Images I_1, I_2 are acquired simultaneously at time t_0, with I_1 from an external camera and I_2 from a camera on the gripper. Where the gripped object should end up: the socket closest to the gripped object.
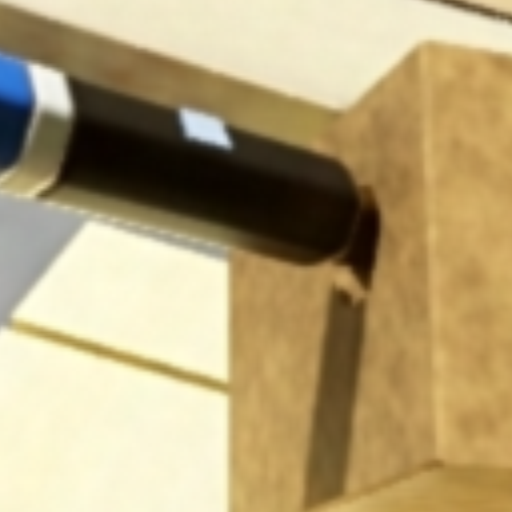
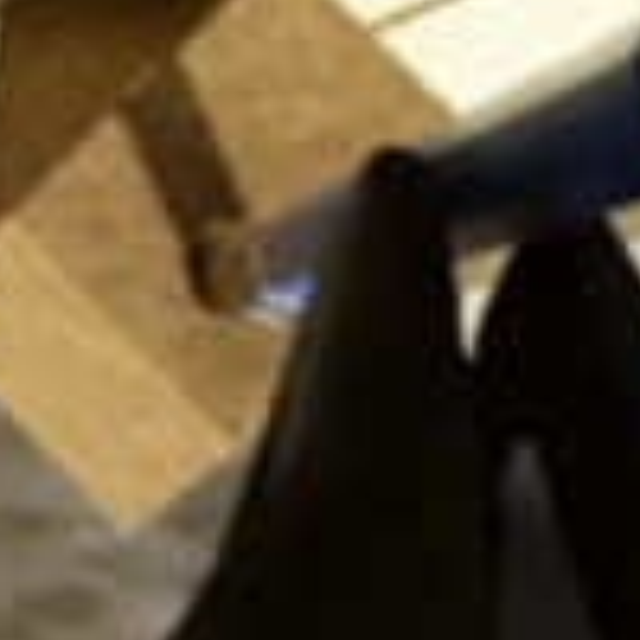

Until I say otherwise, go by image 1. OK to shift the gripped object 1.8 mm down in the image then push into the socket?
Not yet. Swing the gripped object's back end 7° down in the image and 11° farther from the camera, pivoting on its leading end. Then make that move, and slide it straight in.

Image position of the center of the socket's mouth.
(355, 245)

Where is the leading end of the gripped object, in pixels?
(342, 218)

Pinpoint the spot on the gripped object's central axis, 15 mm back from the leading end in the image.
(157, 167)

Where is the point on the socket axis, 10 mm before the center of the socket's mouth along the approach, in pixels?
(221, 230)

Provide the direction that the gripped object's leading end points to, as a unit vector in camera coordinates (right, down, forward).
[0.78, 0.21, 0.59]

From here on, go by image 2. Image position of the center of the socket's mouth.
(229, 269)

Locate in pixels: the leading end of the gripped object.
(246, 281)

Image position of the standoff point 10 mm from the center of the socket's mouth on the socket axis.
(262, 236)

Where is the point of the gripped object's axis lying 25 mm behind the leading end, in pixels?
(301, 258)

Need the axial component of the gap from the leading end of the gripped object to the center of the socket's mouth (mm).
1.0

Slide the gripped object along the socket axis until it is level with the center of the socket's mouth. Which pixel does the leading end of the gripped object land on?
(242, 285)

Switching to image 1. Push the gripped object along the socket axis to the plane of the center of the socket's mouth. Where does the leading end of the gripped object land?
(355, 220)
